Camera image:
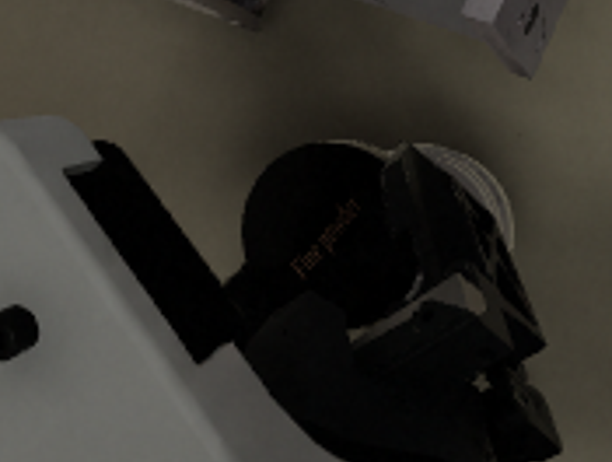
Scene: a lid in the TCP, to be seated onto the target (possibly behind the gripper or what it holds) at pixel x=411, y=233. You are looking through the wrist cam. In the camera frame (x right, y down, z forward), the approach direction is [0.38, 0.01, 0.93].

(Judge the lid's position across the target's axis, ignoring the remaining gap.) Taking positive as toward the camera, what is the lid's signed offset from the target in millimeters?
-18.6 mm

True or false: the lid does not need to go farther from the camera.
True

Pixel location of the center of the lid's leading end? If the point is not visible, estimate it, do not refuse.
x=340, y=230

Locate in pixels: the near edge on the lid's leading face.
x=428, y=211

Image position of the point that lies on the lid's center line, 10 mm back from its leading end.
x=329, y=237

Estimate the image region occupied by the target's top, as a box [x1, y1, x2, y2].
[331, 149, 499, 318]

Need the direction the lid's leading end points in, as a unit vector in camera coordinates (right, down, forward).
[0.36, -0.10, 0.93]

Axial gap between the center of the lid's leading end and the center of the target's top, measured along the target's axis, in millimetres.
Can't tell exactly when looking along the axis: roughly 0 to 19 mm. A look from the side would help.

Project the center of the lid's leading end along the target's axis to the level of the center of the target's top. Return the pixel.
x=346, y=229
